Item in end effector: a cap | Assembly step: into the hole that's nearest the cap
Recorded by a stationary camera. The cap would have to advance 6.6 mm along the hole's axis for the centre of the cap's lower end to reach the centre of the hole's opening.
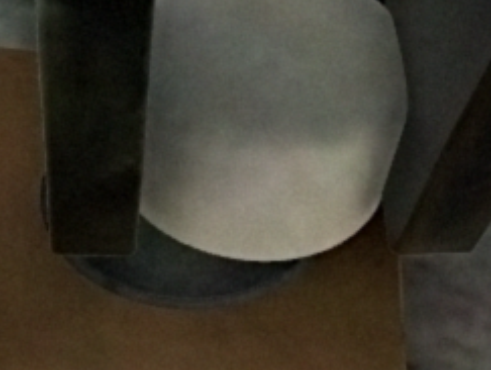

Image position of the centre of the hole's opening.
[189, 193]
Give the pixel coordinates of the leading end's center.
[248, 157]
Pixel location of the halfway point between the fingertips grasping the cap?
[258, 156]
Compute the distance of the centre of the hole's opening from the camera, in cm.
12.1 cm
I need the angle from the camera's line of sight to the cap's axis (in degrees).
43°
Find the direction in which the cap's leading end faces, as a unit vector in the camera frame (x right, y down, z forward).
[-0.11, 0.57, 0.81]
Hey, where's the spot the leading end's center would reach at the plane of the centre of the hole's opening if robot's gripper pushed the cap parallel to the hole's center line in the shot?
[245, 204]
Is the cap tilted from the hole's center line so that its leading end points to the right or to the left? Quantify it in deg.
Left, 5°
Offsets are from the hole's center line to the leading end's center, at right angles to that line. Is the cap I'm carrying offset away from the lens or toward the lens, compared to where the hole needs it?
It's offset toward the lens.
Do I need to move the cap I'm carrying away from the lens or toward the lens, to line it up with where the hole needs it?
I need to move it away from the lens.
